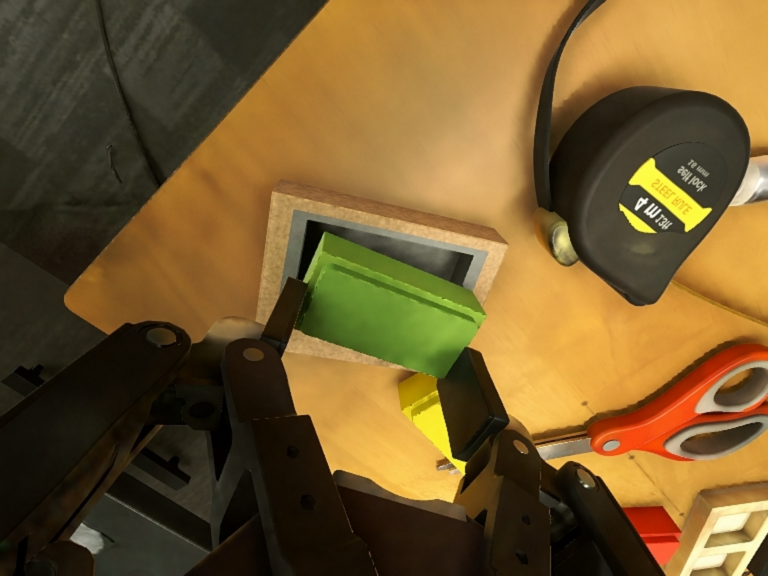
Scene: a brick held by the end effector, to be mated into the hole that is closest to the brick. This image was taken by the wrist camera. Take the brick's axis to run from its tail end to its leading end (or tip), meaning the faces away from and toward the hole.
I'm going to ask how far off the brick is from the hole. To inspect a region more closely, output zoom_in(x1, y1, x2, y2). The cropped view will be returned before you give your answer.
zoom_in(190, 50, 560, 420)
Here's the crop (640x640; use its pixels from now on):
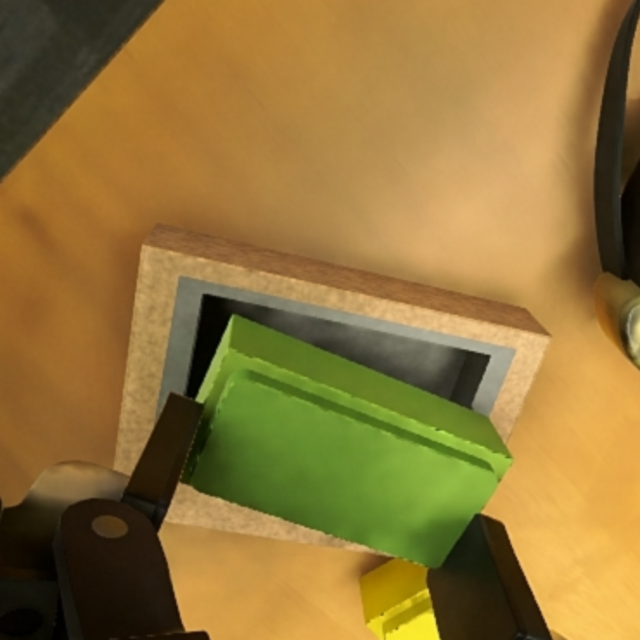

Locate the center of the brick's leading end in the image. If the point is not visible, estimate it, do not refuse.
(336, 425)

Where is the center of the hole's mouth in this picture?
(332, 392)

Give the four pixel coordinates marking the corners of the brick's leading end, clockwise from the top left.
(231, 312), (488, 416), (424, 519), (181, 433)

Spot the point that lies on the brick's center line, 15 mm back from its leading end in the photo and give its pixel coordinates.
(342, 458)

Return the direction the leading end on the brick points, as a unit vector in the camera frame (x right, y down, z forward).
[-0.08, -0.46, 0.89]

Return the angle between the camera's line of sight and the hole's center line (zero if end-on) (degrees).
27

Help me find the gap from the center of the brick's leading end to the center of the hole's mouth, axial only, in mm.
2.8

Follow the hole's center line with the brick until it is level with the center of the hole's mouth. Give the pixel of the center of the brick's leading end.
(336, 419)

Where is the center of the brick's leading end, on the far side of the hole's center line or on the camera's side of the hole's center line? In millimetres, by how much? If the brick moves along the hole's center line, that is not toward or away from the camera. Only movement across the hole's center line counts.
7.1 mm to the far side

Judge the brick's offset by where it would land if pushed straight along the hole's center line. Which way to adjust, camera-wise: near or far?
Near.

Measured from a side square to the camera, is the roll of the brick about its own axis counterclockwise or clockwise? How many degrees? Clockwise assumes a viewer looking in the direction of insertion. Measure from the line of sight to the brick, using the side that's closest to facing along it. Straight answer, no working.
33° clockwise

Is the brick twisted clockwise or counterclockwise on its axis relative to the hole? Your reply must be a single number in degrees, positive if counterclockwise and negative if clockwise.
-11

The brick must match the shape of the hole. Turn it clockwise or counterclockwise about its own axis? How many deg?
11° counterclockwise
